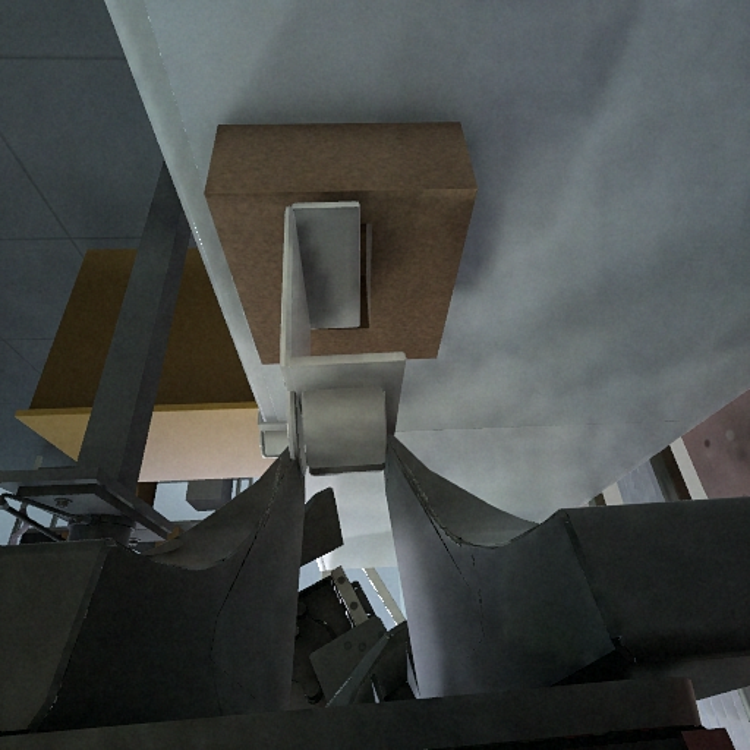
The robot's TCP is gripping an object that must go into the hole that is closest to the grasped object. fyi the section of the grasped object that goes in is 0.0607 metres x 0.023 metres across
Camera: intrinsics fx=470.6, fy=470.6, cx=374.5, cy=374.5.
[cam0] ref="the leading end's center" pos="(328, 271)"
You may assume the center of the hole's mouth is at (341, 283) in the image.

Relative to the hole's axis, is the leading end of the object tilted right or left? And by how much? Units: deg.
1.1° left
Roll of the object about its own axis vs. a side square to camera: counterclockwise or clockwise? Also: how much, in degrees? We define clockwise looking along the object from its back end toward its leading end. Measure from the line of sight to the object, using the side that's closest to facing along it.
1.9° counterclockwise
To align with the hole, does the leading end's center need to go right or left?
right
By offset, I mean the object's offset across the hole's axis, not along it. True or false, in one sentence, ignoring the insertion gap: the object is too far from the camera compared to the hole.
False, it is not too far from the camera.
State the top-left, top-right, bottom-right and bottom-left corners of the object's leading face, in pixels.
(284, 201), (359, 199), (359, 322), (304, 324)
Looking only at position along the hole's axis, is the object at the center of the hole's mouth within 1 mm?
no
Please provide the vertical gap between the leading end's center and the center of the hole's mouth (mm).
12.7
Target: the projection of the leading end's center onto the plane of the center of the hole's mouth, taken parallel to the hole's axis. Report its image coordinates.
(327, 246)
